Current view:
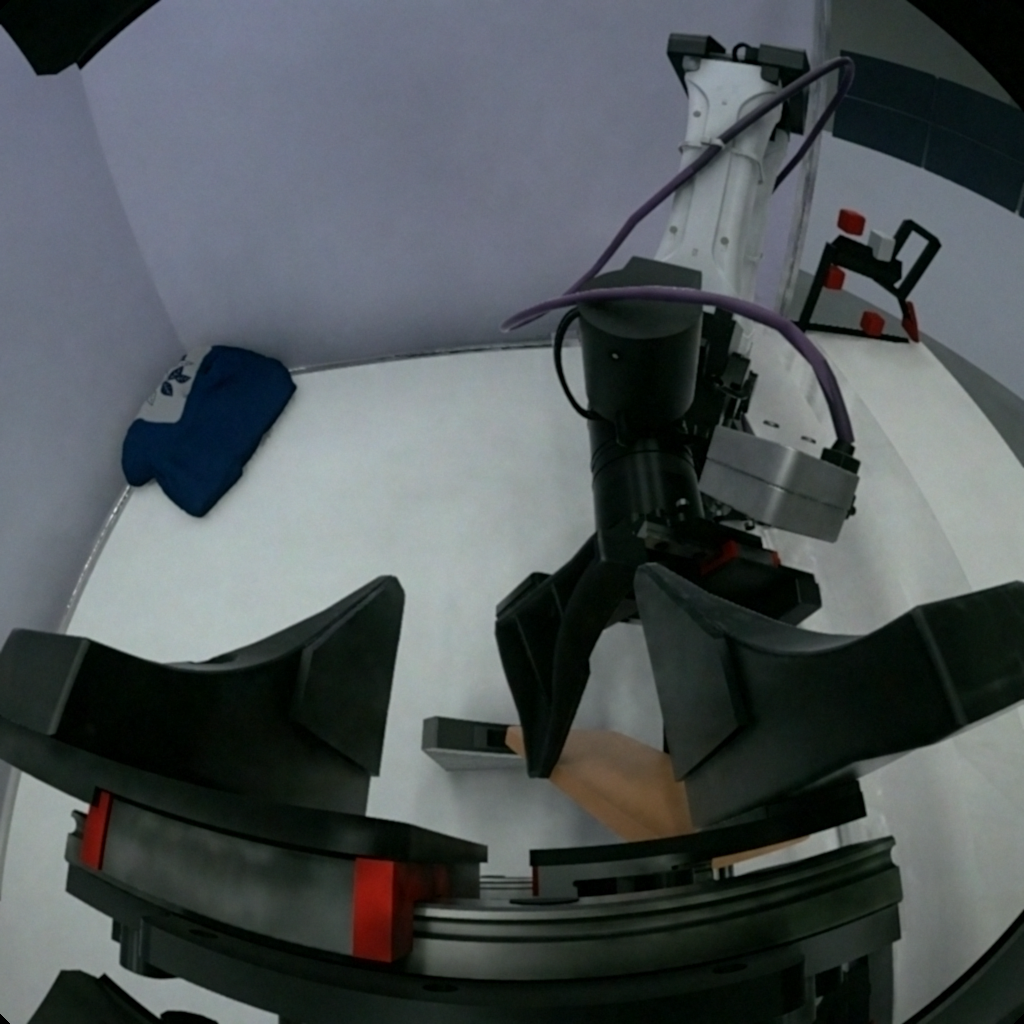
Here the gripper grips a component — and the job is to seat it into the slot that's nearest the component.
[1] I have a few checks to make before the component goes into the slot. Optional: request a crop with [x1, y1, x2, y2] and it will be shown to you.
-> [380, 580, 740, 940]
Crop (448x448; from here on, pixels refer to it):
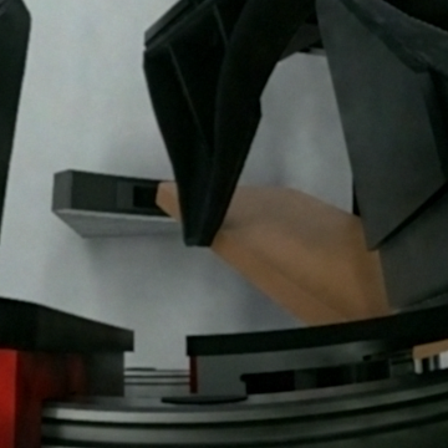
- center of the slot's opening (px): (200, 201)
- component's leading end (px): (225, 193)
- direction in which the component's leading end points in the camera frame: [-0.35, 0.13, 0.93]
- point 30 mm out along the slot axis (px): (235, 195)
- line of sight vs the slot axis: 34°
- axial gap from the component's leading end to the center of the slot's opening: 24.9 mm
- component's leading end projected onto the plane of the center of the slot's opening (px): (196, 198)
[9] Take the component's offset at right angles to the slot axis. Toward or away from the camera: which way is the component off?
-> Toward the camera
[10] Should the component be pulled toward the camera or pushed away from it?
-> pushed
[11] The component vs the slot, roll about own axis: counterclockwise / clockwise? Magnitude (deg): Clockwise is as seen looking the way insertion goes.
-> 1° counterclockwise
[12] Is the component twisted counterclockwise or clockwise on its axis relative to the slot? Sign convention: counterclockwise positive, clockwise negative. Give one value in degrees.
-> 1
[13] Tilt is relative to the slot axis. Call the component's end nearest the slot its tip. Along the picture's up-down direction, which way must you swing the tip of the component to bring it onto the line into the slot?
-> Downward
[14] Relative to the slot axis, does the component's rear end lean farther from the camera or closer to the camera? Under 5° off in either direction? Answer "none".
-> closer
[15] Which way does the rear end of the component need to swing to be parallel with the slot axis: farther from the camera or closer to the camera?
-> farther
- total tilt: 24°
